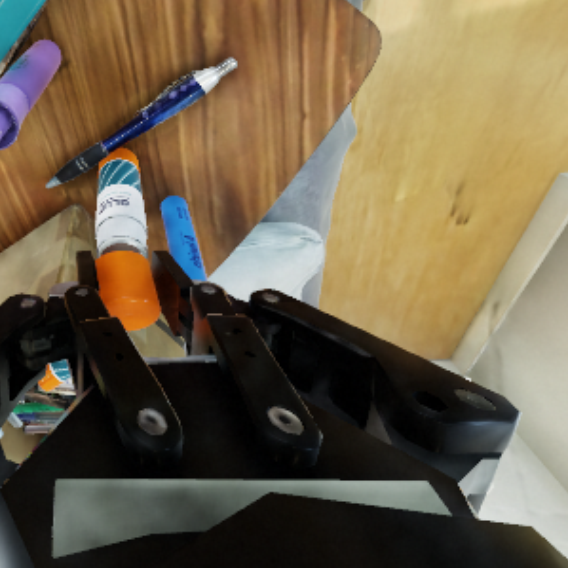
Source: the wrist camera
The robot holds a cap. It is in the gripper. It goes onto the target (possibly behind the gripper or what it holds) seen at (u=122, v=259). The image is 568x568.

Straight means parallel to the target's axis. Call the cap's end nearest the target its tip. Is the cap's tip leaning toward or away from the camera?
It's leaning toward the camera.
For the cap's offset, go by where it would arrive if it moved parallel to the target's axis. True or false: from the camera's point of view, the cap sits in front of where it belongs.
False
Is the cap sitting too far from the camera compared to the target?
Yes
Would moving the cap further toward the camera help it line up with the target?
Yes
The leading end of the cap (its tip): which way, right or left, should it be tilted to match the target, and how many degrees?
Right, 7°
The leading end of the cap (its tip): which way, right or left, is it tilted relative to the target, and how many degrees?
Left, 7°
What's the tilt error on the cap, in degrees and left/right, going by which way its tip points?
7° left
